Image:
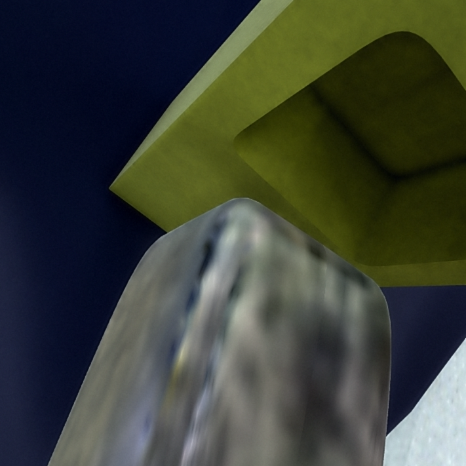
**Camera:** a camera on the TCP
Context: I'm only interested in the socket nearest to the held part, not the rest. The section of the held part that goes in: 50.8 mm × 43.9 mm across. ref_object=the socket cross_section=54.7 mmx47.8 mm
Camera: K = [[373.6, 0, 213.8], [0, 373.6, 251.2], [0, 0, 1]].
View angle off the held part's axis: 65°
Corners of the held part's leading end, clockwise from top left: (164, 231), (247, 185), (382, 278), (278, 294)

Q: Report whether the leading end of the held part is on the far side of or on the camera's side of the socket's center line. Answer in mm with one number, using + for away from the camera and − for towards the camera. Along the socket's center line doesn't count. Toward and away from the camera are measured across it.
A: +17

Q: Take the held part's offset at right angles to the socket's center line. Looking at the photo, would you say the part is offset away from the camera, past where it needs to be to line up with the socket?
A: Yes
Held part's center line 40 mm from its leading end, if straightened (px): (189, 410)

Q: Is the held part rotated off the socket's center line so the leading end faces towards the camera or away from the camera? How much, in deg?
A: 0°
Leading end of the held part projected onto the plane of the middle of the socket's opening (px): (291, 202)

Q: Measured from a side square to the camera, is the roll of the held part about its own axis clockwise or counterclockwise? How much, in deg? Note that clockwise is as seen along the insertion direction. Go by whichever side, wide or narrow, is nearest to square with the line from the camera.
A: Clockwise, 35°
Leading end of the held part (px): (266, 253)

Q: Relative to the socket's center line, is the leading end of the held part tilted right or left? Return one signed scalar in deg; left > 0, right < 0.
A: +10
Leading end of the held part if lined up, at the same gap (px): (351, 252)
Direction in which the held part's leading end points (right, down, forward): [0.29, -0.87, 0.39]
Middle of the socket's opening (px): (376, 189)
